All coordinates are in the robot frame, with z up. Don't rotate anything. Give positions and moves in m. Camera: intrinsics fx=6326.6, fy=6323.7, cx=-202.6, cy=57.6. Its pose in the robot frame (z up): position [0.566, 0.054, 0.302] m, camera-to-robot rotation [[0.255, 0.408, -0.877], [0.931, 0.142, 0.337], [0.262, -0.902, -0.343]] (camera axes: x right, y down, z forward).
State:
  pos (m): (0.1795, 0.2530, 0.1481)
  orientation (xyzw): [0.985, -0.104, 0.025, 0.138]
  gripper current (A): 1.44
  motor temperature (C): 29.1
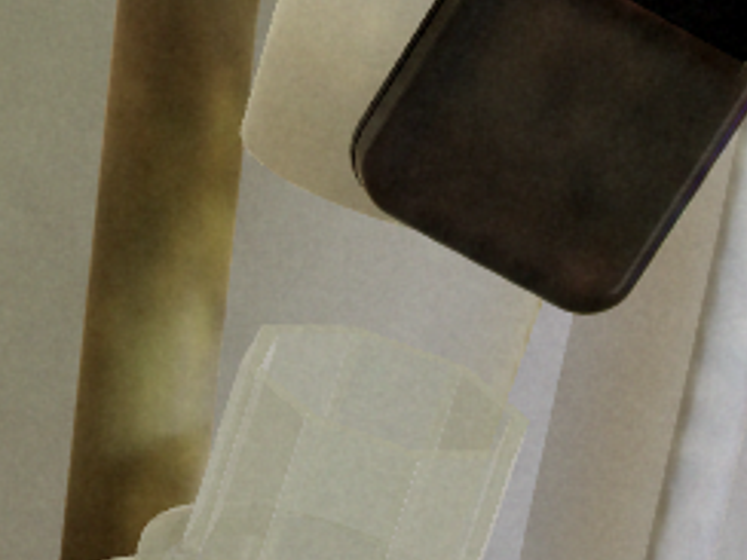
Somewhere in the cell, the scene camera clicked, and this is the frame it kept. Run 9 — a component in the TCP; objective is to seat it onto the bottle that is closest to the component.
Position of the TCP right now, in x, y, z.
(0.1795, 0.2530, 0.1481)
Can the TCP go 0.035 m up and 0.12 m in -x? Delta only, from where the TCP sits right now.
(-0.1200, 0.0000, 0.0350)
